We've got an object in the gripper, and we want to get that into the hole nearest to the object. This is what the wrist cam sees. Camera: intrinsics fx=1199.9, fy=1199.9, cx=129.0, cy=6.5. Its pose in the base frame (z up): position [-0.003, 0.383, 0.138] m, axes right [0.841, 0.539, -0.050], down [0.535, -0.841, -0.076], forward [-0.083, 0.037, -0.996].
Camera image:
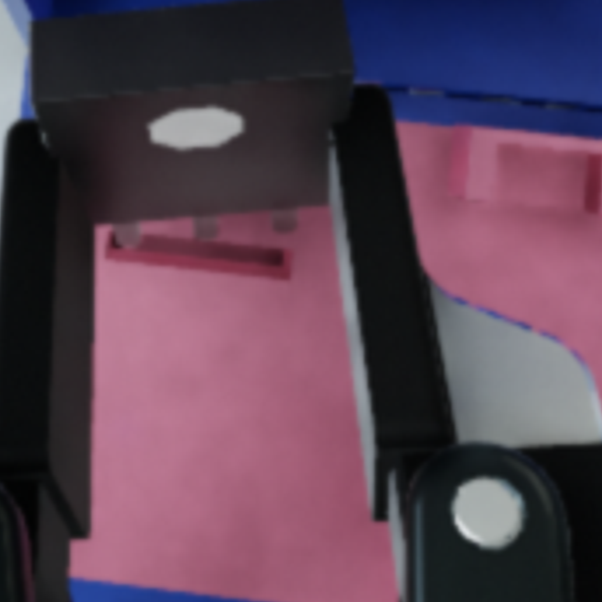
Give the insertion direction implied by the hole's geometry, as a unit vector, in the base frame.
[0.00, 0.00, -1.00]
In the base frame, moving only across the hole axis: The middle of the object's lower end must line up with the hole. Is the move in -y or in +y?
-y
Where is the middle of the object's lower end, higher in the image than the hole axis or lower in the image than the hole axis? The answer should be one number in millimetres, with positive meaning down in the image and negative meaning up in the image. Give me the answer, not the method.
-3
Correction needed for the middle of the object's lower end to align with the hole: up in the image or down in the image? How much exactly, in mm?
Down, 3 mm
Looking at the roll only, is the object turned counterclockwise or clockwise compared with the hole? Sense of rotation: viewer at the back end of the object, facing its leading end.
Counterclockwise
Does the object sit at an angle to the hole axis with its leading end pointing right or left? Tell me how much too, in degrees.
Right, 3 degrees
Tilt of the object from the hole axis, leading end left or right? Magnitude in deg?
Right, 3 degrees
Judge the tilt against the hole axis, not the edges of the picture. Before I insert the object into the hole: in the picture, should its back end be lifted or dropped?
Dropped
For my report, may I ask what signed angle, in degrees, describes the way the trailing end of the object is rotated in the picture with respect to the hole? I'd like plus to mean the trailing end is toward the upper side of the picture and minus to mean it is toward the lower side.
+25°
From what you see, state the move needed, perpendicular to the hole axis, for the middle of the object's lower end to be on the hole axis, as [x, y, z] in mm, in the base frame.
[0.4, -2.8, 0.0]
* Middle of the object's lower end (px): (207, 237)
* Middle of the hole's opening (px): (198, 254)
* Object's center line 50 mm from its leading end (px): (189, 64)
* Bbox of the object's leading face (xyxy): [125, 223, 290, 251]
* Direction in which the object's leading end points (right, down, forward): [0.09, 0.50, 0.86]
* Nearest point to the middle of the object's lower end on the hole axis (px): (198, 256)
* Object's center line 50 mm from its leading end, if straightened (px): (215, 301)
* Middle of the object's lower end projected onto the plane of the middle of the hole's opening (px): (206, 235)
